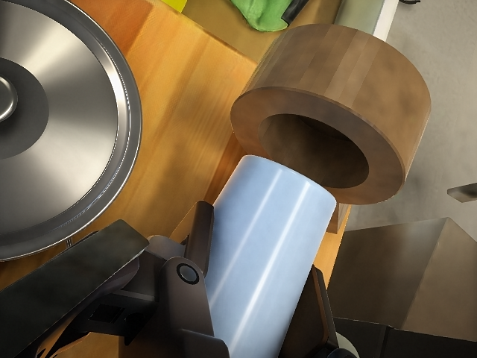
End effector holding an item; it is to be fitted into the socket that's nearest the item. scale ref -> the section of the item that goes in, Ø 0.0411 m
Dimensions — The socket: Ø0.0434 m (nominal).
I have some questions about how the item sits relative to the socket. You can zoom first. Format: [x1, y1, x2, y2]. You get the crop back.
[110, 68, 400, 358]
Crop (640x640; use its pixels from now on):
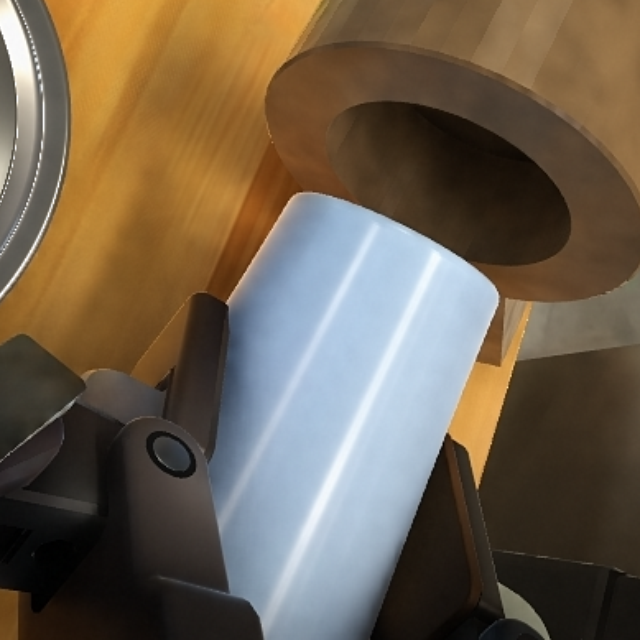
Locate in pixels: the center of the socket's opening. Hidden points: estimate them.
(442, 189)
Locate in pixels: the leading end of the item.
(396, 244)
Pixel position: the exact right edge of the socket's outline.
(562, 248)
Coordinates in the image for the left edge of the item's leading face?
(294, 193)
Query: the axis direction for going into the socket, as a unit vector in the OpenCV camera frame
[0.46, -0.80, 0.38]
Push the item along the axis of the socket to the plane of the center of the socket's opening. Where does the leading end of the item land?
(423, 191)
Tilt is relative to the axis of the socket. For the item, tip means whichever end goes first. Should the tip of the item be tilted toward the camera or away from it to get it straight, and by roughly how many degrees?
Away from the camera, 16°
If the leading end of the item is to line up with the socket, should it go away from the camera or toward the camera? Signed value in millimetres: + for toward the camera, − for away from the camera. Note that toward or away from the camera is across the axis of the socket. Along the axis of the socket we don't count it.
+3.4
